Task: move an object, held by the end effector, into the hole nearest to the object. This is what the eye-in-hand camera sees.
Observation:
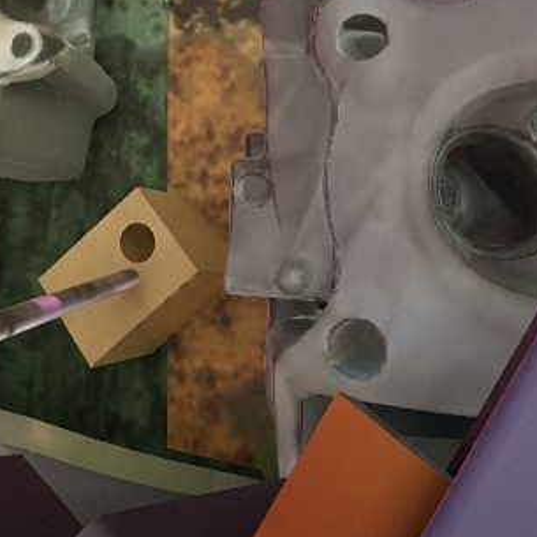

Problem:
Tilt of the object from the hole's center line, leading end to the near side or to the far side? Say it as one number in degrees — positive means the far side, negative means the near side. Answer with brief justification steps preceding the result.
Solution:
If it were straight, the object would be seen about 26° from end-on
It's seen about 18° from end-on
Its tail end leans 26 - 18 = 8° to the near side, so its leading end points to the far side
Final answer: 8

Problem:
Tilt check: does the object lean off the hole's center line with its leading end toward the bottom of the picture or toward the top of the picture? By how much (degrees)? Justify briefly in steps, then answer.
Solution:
Leading end at x=132, y=277
50 mm back along its center line: x=63, y=302
If it were straight, that would be at x=33, y=280
The difference has a component of 20.5 px toward the bottom of the picture
At about 4.85 px/mm, that's 20.5 / 4.85 = 4.2 mm
Its tail end leans asin(4.2 / 50) = 5° that way, so its leading end points toward the top of the picture
Final answer: up, 5 degrees

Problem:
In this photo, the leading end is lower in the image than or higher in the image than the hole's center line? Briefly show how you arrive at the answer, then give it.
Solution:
Leading end at x=132, y=277, hole at x=137, y=242
Gap along the axis ≈ 2.2 mm
Pushed straight in, it lands at x=135, y=277
Its miss has a component of 34.5 px toward the bottom of the picture
Scale that way ≈ 3.72 px/mm
Offset = 34.5 / 3.72 = 9.3 mm
Final answer: lower
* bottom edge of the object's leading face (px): x=132, y=287
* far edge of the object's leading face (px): x=123, y=277
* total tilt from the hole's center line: 10 degrees
